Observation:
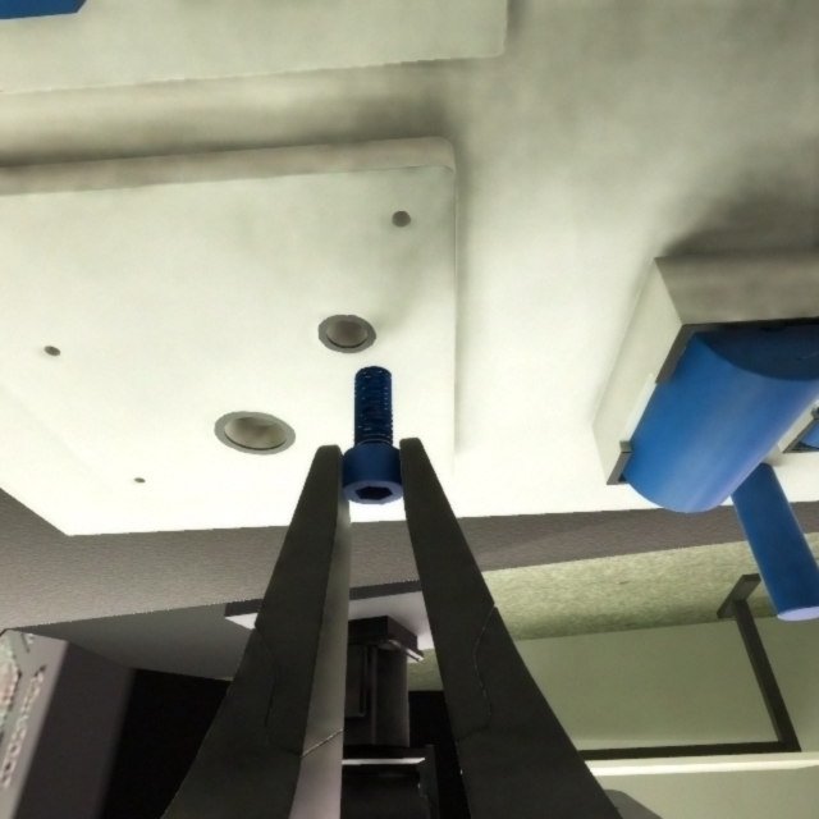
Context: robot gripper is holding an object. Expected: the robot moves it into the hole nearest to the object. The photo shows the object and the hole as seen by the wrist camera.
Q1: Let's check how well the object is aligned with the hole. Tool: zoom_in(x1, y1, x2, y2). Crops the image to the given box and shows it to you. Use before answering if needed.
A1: zoom_in(250, 300, 480, 530)
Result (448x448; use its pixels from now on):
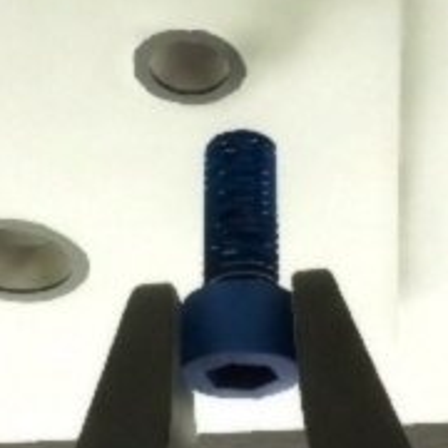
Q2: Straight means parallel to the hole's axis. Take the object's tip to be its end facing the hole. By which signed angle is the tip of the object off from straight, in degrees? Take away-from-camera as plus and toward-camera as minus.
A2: -4°
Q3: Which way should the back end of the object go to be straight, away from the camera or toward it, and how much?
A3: Toward the camera, 4 degrees.
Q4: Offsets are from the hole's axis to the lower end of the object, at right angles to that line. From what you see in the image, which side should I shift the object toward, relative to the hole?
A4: The left
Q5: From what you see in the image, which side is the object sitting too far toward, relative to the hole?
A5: The right
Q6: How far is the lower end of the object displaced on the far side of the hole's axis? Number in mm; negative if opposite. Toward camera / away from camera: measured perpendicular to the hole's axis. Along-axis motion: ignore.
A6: 3.3
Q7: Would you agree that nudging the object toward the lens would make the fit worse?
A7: No
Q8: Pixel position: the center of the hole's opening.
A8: [189, 68]
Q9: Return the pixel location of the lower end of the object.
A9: [240, 147]
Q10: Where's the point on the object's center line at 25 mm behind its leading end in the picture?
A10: [241, 349]
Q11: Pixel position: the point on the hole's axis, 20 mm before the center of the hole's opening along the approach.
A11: [180, 209]
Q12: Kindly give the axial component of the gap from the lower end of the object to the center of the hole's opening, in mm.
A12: 8.7 mm
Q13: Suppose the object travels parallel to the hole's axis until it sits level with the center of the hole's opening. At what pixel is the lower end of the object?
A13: [241, 90]
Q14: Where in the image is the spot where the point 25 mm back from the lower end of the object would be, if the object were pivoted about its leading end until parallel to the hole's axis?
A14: [236, 341]
